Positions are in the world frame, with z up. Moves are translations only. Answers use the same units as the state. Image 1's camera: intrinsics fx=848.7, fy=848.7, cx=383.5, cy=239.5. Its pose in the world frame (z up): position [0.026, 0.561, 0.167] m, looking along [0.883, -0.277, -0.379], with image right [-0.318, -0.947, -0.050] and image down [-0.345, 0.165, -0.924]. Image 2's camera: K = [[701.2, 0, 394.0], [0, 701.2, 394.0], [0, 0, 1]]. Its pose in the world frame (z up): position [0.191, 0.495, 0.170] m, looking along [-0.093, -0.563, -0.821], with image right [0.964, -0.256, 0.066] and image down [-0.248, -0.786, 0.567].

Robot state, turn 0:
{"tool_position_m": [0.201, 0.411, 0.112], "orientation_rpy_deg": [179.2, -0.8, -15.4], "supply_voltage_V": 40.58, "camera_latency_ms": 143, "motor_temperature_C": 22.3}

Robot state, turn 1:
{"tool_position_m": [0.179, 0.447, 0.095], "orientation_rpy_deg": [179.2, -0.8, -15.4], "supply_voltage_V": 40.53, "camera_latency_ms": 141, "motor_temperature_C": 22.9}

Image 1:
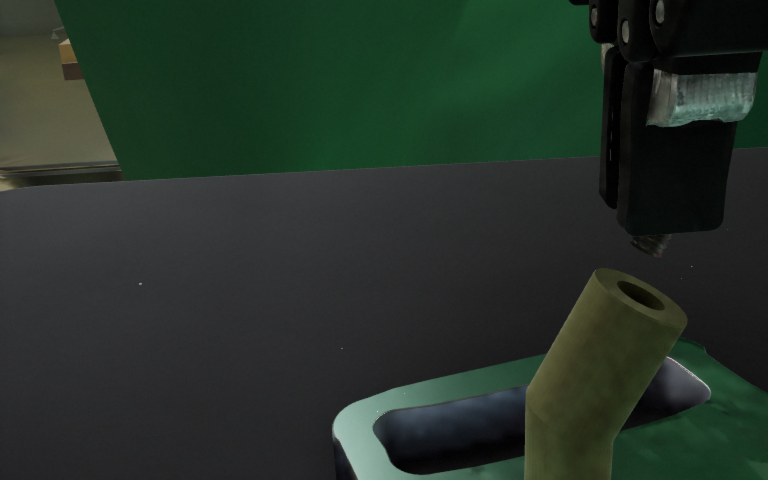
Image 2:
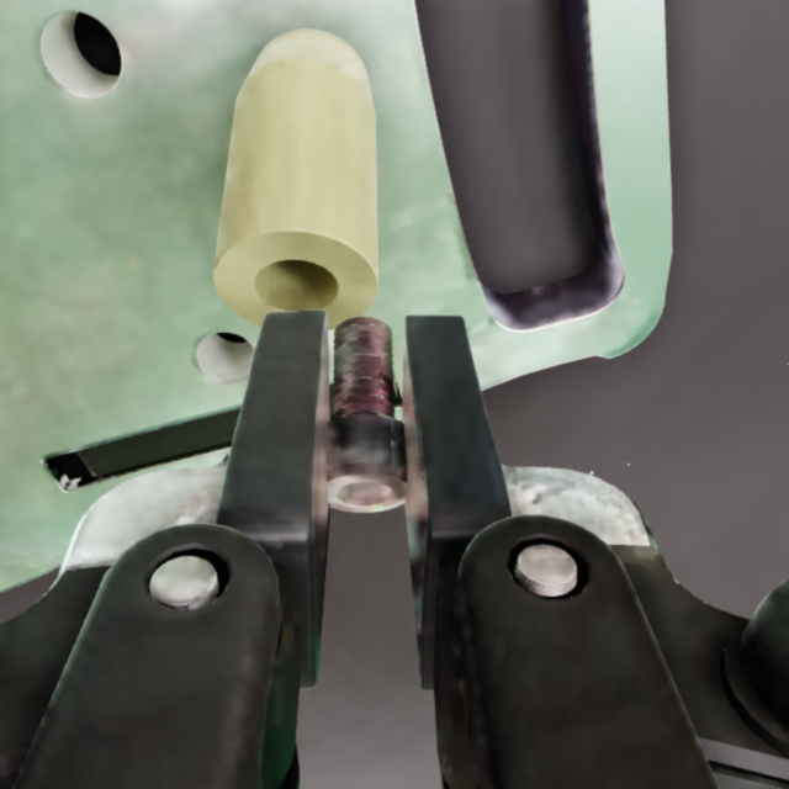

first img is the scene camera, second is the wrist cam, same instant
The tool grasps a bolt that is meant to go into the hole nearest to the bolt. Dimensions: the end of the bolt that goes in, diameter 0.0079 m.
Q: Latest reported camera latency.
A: 141 ms
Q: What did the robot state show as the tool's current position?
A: [0.179, 0.447, 0.095]
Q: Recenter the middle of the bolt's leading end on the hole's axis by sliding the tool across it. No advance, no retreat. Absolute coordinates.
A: [0.170, 0.450, 0.095]
